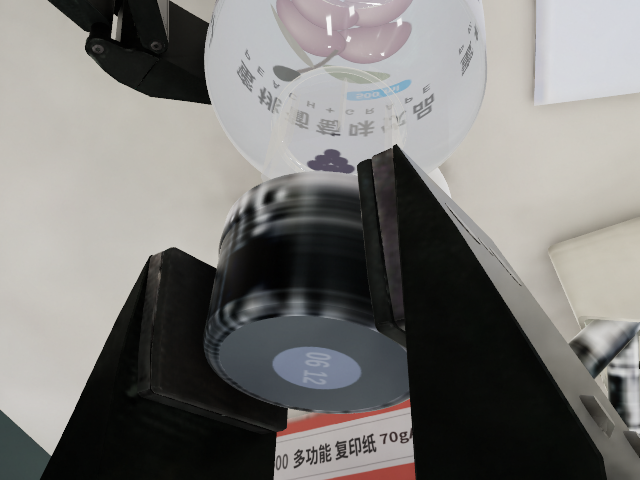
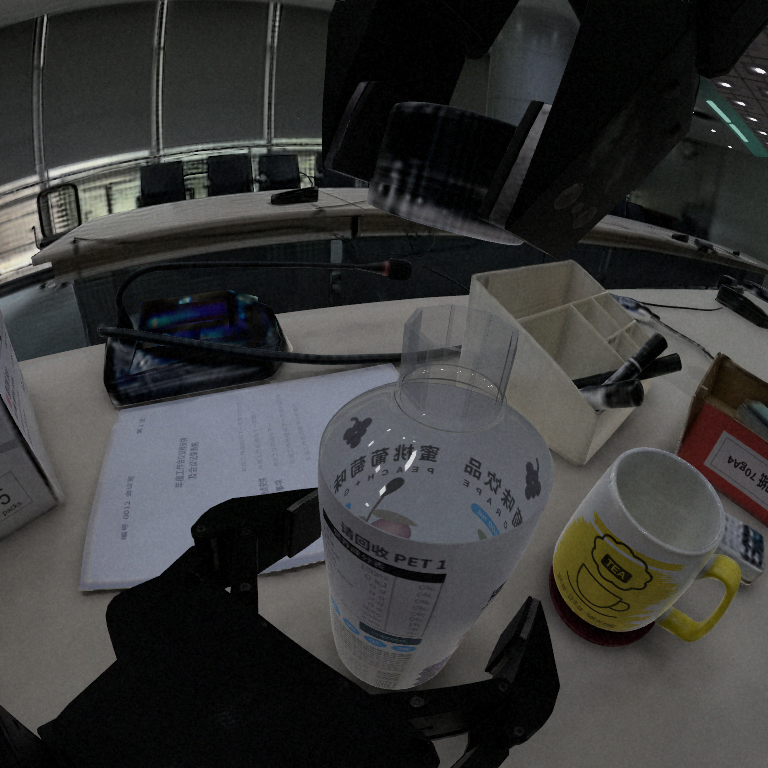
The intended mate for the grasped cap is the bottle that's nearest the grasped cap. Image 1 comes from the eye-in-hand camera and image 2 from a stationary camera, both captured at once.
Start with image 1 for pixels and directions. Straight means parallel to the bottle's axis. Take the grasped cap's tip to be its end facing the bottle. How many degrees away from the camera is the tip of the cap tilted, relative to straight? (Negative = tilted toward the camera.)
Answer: -8°

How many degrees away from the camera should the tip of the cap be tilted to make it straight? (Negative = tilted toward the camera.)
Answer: 8°

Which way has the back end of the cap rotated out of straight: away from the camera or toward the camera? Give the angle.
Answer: Away from the camera, 8°

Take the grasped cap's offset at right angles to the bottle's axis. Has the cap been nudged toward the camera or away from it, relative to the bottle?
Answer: Toward it

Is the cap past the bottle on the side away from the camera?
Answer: No
